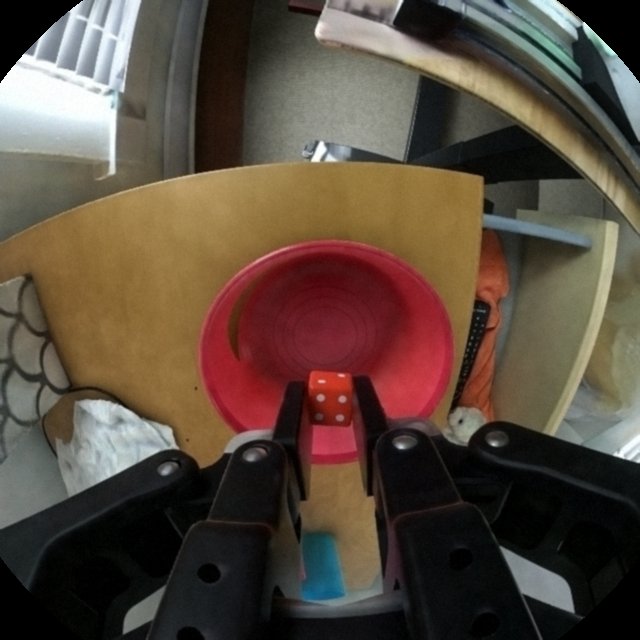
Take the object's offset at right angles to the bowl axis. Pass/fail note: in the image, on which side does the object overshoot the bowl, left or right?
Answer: Left
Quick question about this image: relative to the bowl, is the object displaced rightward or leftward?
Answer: It's displaced leftward.
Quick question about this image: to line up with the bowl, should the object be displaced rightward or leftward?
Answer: It should be displaced rightward.
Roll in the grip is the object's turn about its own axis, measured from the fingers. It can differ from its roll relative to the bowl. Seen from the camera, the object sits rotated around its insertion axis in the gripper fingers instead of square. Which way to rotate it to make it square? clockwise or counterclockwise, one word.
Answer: counterclockwise
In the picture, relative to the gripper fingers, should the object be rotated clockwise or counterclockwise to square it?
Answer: It should be rotated counterclockwise.
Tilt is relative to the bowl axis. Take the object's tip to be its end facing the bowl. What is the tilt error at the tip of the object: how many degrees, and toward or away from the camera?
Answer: 13° away from the camera
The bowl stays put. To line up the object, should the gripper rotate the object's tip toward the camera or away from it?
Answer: Rotate the tip 13° toward the camera.
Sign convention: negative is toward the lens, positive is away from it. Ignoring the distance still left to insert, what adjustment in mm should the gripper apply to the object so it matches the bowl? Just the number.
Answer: 8.3
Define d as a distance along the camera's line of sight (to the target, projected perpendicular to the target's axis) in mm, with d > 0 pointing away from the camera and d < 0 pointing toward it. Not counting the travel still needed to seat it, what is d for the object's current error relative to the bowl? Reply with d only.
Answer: -8.3
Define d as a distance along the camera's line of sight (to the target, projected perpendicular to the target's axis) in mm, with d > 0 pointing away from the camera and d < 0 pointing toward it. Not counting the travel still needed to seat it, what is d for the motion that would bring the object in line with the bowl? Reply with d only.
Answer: 8.3
